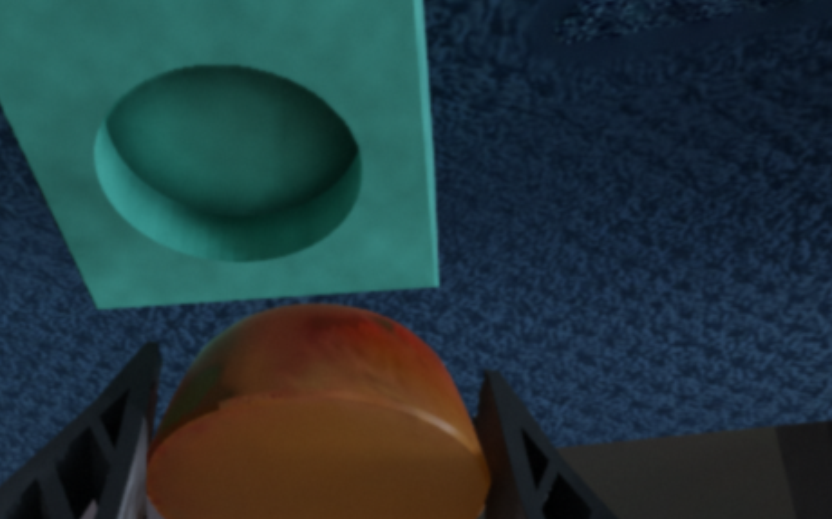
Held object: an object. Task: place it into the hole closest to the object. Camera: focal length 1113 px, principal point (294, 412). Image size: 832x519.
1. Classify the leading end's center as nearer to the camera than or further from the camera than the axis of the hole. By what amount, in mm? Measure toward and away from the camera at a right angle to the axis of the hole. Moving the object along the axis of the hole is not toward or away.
Nearer, 2.6 mm

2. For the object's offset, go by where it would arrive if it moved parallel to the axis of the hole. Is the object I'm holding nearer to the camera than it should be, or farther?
It's nearer than it should be.

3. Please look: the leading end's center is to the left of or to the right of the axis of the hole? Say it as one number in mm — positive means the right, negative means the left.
14.0

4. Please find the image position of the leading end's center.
(319, 379)

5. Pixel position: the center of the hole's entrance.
(228, 173)

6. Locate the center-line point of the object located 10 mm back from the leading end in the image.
(317, 447)

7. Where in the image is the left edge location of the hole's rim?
(94, 162)

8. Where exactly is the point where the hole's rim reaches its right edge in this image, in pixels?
(361, 183)

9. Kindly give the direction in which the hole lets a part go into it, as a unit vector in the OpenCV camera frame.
[0.04, -0.83, 0.55]

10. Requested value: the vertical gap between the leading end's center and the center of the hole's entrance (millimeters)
37.0 mm

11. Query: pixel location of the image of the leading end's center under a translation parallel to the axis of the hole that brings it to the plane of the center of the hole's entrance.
(327, 167)

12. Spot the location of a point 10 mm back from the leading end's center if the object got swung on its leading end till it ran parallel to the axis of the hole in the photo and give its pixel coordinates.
(316, 447)

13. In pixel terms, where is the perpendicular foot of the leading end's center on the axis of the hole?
(206, 383)
